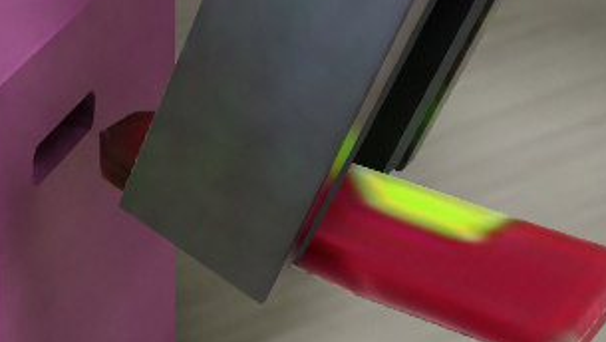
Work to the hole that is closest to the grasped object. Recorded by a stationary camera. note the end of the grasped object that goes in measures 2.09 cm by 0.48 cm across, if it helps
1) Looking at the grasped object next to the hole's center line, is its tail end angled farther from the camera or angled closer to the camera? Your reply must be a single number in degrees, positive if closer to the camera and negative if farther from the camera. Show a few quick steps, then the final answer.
If it were straight, the grasped object would be seen about 70° from end-on
It's seen about 64° from end-on
Its tail end leans 70 - 64 = 6° closer to the camera, so its leading end points farther from the camera
Answer: +6
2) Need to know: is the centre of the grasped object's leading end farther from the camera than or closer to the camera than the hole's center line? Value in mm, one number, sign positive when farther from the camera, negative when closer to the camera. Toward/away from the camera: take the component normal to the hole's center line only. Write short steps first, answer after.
Leading end at (109, 134), hole at (64, 137)
Gap along the axis ≈ 6.4 mm
Pushed straight in, it lands at (64, 126)
Its miss has a component of 2.1 px closer to the camera
Scale that way ≈ 2.69 px/mm
Offset = 2.1 / 2.69 = 0.8 mm
Answer: -0.8
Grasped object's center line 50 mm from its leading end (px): (450, 255)
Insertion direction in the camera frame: [-0.96, -0.16, 0.21]
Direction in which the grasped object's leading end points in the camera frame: [-0.89, -0.32, 0.31]
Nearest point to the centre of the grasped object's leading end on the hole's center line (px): (109, 144)
